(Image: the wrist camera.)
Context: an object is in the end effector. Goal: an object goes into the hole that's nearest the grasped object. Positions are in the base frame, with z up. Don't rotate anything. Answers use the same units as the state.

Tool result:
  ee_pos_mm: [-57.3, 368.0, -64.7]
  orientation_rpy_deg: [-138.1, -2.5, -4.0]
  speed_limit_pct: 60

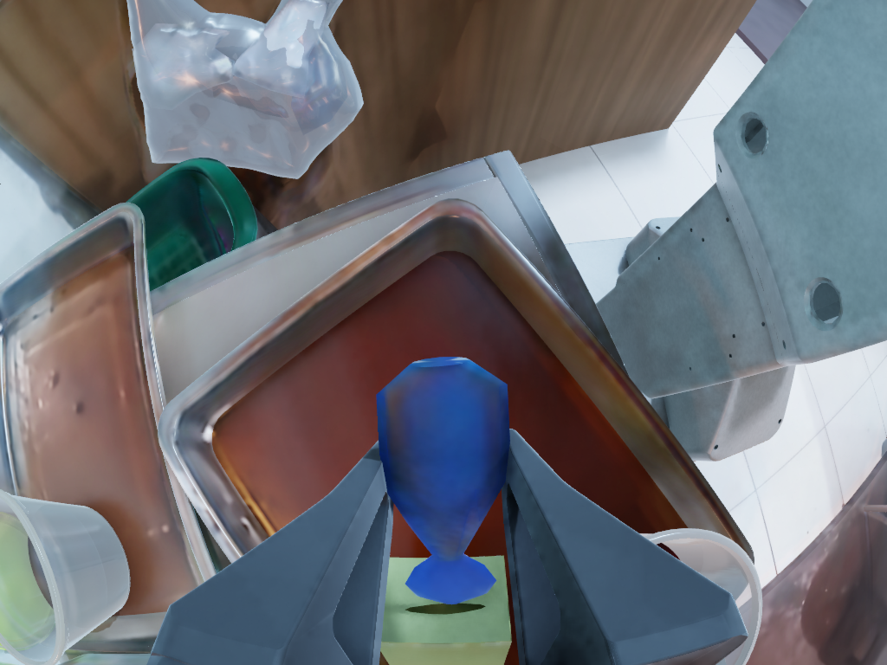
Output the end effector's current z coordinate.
-64.7 mm

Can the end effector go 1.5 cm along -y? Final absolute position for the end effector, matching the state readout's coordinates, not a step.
[-57.3, 353.0, -64.7]
